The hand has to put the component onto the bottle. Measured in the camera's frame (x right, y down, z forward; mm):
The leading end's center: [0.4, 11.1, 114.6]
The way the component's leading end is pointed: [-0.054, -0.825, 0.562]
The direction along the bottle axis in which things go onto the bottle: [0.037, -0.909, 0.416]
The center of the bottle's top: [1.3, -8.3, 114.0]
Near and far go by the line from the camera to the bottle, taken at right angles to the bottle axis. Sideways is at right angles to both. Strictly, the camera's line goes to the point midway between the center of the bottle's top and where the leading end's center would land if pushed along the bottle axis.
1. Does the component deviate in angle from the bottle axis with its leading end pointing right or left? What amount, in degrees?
Left, 5 degrees
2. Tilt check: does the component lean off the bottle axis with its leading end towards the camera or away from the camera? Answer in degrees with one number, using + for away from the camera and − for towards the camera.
10
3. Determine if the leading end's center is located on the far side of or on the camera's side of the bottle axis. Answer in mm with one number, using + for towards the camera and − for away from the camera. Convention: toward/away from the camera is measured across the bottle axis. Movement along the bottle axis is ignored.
-8.6
